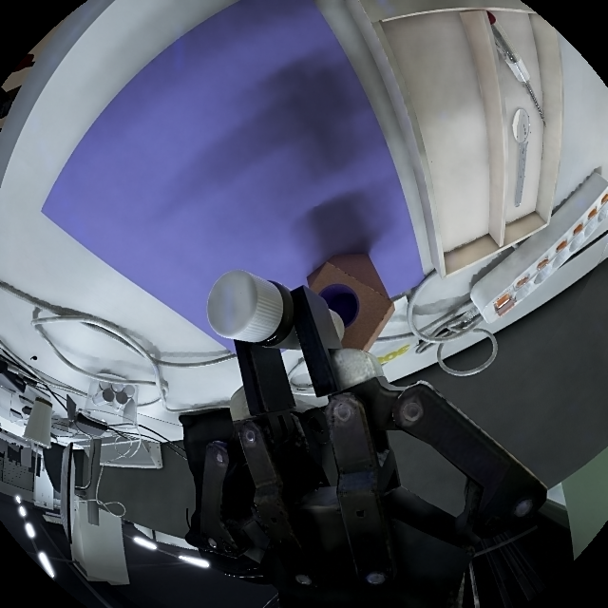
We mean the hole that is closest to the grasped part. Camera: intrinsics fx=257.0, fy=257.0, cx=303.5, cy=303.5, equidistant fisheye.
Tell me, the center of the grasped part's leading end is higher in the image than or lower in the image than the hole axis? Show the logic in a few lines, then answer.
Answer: Leading end at (325, 330), hole at (336, 306)
Gap along the axis ≈ 24.3 mm
Pushed straight in, it lands at (335, 331)
Its miss has a component of 25.2 px down in the image
Scale that way ≈ 1.54 px/mm
Offset = 25.2 / 1.54 = 16.4 mm
Answer: Lower
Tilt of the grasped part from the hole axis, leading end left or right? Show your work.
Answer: Leading end at (325, 330)
50 mm back along its center line: (278, 317)
If it were straight, that would be at (287, 327)
The difference has a component of 9.6 px left
At about 2.36 px/mm, that's 9.6 / 2.36 = 4.1 mm
Its back end leans asin(4.1 / 50) = 5° that way, so its leading end points right
Answer: Right
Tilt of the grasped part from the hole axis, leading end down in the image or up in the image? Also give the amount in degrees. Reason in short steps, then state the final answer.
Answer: Leading end at (325, 330)
50 mm back along its center line: (278, 317)
If it were straight, that would be at (287, 327)
The difference has a component of 10.5 px up in the image
At about 2.62 px/mm, that's 10.5 / 2.62 = 4.0 mm
Its back end leans asin(4.0 / 50) = 5° that way, so its leading end points down in the image
Answer: Down, 5°
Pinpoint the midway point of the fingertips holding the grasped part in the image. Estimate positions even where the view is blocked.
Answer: (277, 309)
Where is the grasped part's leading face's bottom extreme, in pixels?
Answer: (324, 351)
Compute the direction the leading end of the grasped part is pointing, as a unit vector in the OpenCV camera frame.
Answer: [0.44, 0.20, 0.88]
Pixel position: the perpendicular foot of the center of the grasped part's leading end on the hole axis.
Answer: (325, 301)
